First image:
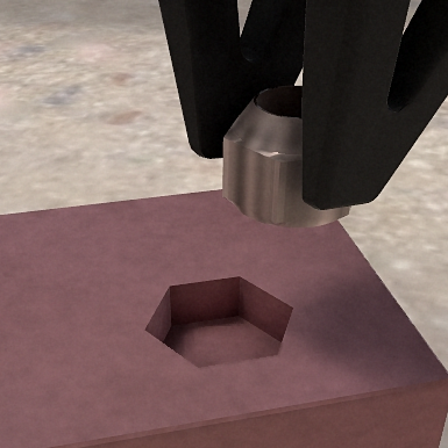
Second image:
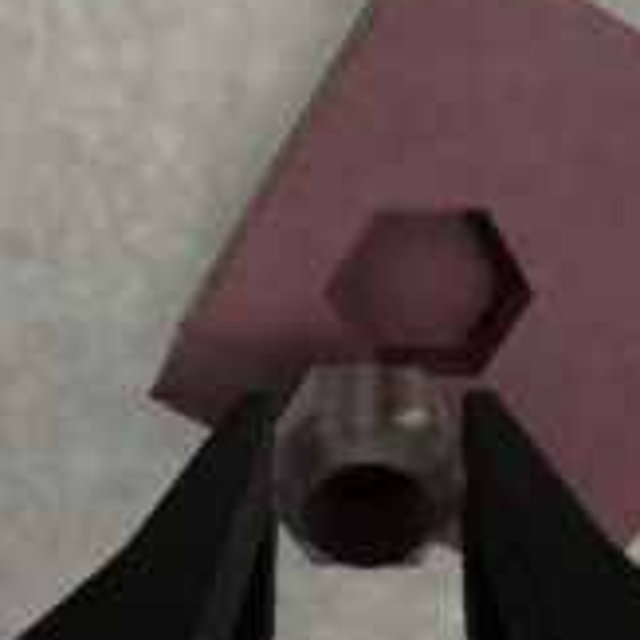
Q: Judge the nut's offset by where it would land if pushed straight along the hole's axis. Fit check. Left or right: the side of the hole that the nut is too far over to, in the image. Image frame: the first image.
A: Right
